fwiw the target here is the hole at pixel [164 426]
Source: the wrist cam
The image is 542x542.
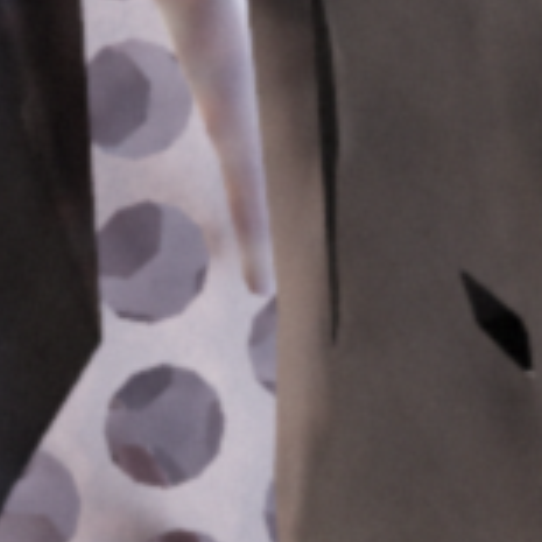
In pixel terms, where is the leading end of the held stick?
(265, 275)

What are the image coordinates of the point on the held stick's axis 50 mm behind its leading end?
(212, 121)

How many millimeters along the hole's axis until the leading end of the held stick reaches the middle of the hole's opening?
Can't tell exactly from nearly end-on: probably 0 to 9 mm. A side view would help.

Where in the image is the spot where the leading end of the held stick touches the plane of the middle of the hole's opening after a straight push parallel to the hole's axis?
(257, 270)

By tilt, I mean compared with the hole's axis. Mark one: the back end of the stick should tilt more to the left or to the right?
right

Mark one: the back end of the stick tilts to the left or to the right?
left

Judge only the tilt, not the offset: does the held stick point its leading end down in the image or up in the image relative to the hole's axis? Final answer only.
Down

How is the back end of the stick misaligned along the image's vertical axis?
Tilted up

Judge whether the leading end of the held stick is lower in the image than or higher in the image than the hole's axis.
Higher
